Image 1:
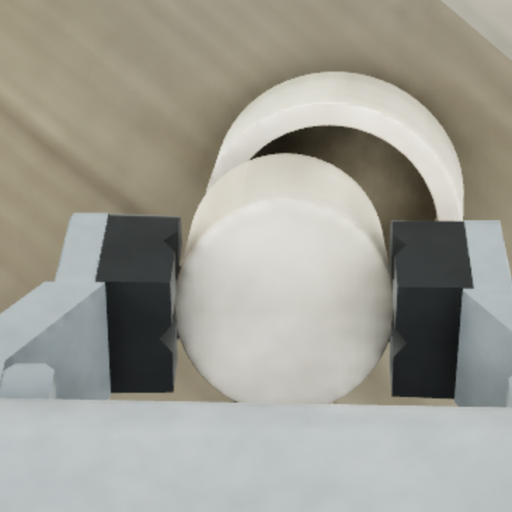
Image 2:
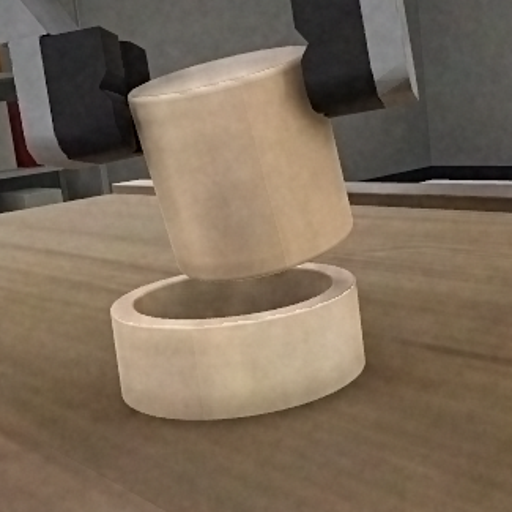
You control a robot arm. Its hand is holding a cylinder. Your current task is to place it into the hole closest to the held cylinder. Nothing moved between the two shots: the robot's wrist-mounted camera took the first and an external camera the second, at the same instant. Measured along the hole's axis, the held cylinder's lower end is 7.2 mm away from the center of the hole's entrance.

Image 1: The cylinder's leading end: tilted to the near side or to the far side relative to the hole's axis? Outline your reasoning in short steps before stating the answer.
Leading end at [286, 247]
20 mm back along its center line: [285, 287]
If it were straight, that would be at [270, 311]
The difference has a component of 25.1 px to the near side
At about 6.54 px/mm, that's 25.1 / 6.54 = 3.8 mm
Its back end leans asin(3.8 / 20) = 11° that way, so its leading end points to the far side
Final answer: Far side
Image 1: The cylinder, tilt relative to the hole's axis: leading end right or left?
Left
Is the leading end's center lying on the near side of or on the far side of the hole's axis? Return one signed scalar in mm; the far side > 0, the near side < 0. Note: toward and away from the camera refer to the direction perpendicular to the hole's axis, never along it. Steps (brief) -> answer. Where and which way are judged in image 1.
Image 1: leading end at [286, 247], hole at [331, 226]
Image 2: leading end at [266, 244], hole at [234, 291]
Let g be the gap along the axis, d the offset away from image 1's camera, and s the offset to the right in image 1
s ≈ -6.0 mm
In image 1 it looks 4.4 mm out along the axis: 0.43 g + 0.9 d + 0.03 s = 4.4
In image 2 it looks 6.8 mm out along the axis: 0.98 g + 0.2 d + 0.1 s = 6.8
Solving: g = 7.2 mm, d = 1.6 mm
Final answer: 1.6
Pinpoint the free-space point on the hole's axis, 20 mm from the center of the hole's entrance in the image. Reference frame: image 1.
[319, 286]
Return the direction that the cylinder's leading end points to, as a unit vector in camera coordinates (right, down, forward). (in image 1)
[0.00, -0.11, 0.99]
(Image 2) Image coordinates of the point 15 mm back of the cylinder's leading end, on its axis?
[243, 157]
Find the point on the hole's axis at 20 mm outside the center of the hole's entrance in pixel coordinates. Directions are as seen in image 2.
[219, 170]
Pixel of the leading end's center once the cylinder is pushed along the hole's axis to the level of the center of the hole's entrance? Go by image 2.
[271, 287]
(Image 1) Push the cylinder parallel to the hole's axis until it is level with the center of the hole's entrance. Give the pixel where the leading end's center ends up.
[291, 227]
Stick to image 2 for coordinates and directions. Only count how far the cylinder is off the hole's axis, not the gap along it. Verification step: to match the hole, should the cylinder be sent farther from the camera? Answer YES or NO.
YES
